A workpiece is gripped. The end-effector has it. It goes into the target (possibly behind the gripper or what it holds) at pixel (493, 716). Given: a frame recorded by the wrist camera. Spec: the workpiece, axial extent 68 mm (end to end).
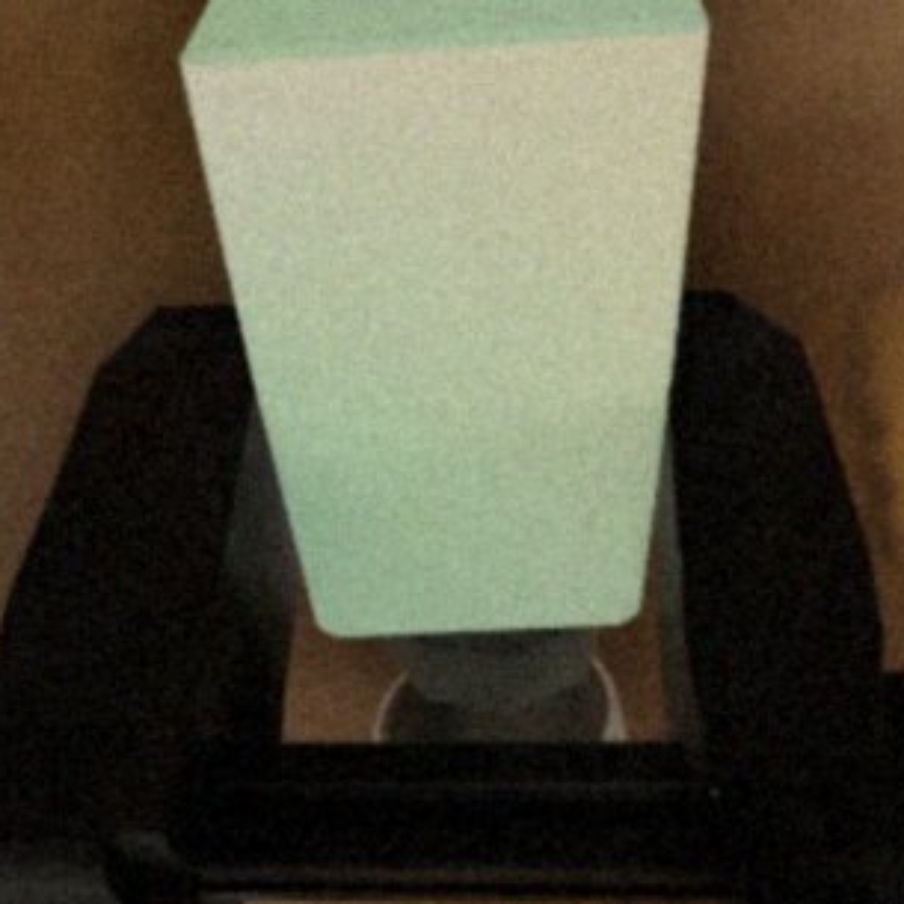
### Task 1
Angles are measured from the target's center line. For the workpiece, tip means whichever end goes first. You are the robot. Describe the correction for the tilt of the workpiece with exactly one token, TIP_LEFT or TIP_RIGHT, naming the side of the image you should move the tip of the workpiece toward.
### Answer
TIP_RIGHT
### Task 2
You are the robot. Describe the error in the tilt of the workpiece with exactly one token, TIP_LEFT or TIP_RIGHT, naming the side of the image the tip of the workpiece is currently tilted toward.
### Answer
TIP_LEFT
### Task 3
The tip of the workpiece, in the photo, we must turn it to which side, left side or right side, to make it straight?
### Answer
right
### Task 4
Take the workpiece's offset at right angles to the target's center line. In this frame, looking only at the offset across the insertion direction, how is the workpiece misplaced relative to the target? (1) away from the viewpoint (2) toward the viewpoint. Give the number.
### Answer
2
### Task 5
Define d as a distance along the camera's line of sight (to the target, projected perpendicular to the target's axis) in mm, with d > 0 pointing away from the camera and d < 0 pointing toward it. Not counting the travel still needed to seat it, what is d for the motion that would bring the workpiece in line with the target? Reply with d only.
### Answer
3.8
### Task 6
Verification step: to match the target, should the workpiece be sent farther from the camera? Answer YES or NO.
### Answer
YES
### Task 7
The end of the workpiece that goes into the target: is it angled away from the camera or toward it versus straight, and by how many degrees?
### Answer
Toward the camera, 2°
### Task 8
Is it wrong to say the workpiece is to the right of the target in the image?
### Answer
No
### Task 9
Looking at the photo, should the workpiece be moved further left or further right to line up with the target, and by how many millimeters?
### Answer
Further left, 2.4 mm
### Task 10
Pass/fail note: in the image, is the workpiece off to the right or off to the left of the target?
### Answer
Off to the right
